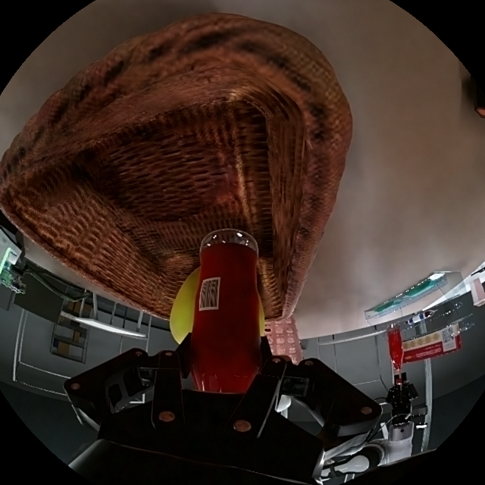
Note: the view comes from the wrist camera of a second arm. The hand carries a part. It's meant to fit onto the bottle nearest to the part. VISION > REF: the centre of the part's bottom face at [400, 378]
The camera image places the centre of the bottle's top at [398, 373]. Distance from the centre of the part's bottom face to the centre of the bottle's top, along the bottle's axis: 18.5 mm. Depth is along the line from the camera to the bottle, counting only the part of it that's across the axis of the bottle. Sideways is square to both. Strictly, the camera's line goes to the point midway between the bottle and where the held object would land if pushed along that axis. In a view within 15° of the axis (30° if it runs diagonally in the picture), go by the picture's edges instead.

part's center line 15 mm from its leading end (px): [400, 382]
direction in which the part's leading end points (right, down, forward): [0.22, -0.72, 0.66]
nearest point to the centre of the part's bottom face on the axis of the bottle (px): [398, 378]
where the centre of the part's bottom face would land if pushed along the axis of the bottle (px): [400, 373]
